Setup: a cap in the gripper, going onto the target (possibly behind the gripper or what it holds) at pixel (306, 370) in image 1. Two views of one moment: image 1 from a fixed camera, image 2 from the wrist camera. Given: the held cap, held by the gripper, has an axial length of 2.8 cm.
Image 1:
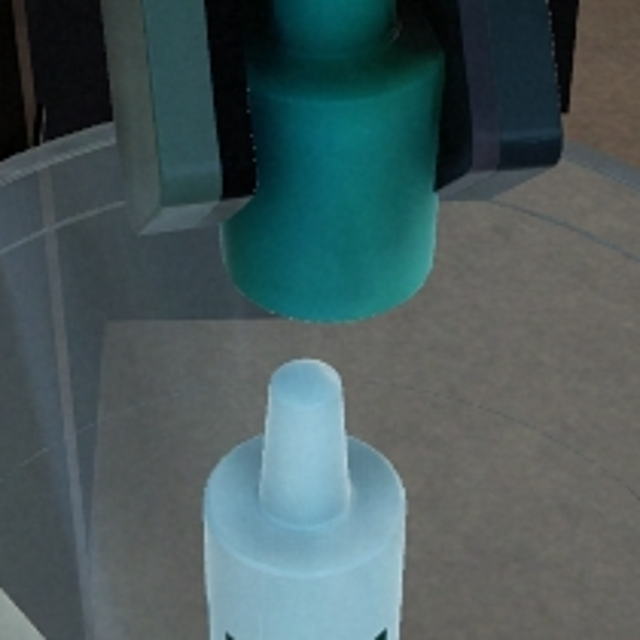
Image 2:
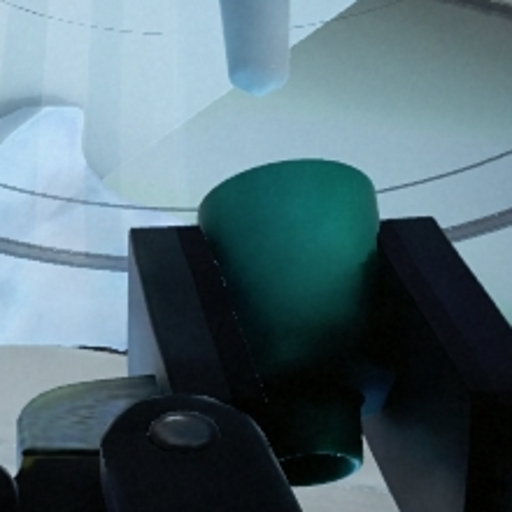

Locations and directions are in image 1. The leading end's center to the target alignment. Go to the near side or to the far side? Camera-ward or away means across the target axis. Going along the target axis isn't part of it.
Near side
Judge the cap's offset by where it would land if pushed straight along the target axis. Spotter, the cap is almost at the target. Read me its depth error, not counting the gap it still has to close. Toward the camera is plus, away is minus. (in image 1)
-0.7 mm
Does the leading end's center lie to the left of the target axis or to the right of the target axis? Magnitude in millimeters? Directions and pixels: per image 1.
Right, 1.5 mm
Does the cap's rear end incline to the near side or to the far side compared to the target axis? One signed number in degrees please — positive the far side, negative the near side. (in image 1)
5
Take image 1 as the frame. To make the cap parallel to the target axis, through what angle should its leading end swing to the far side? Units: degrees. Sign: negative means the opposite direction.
5
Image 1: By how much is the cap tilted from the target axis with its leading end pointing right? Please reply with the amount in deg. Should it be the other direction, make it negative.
1
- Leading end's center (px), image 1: (326, 259)
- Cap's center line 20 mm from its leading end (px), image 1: (326, 40)
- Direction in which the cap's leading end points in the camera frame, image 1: [0.02, 0.79, 0.61]
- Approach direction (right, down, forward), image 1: [0.00, 0.73, 0.68]
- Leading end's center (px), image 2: (283, 197)
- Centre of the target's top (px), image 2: (260, 91)
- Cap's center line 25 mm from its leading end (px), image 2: (305, 443)
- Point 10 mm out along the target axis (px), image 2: (266, 183)
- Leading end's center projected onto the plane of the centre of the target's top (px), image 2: (276, 89)
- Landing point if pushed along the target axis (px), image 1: (323, 365)
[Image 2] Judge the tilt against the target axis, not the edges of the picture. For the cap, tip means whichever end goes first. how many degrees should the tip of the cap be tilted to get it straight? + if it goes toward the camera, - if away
+5°
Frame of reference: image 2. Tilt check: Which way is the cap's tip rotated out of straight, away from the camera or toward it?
The tip is rotated 5° away from the camera.
